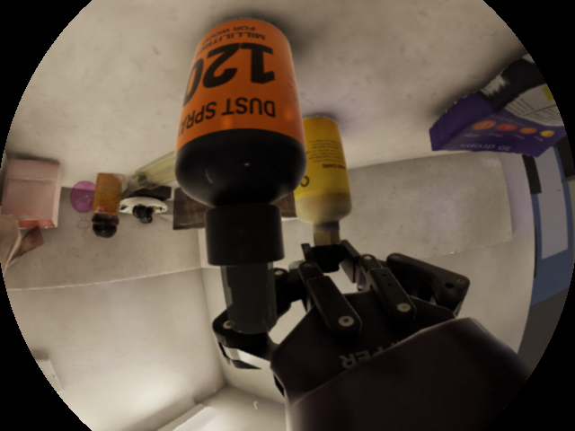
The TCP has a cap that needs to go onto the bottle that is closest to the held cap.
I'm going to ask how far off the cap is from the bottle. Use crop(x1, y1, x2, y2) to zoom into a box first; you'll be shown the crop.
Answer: crop(260, 220, 360, 320)
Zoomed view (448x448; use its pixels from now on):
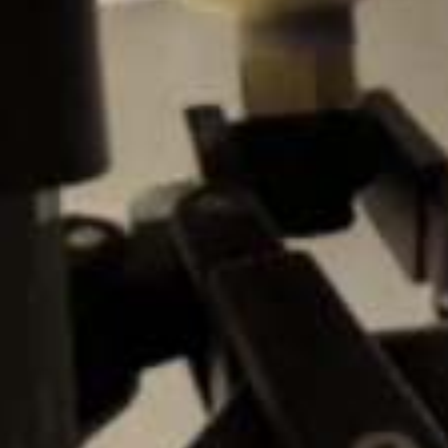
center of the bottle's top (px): (302, 109)
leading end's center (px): (294, 115)
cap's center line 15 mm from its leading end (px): (301, 198)
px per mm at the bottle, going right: 5.5
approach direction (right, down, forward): [-0.10, -0.99, 0.10]
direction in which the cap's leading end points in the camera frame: [-0.09, -0.99, 0.11]
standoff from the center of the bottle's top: 0.8 mm
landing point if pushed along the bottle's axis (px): (294, 111)
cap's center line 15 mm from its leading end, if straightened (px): (301, 198)
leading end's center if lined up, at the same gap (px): (303, 113)
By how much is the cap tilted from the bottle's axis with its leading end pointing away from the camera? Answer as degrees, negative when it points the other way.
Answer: 1
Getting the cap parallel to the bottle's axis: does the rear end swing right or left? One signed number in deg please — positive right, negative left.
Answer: 0
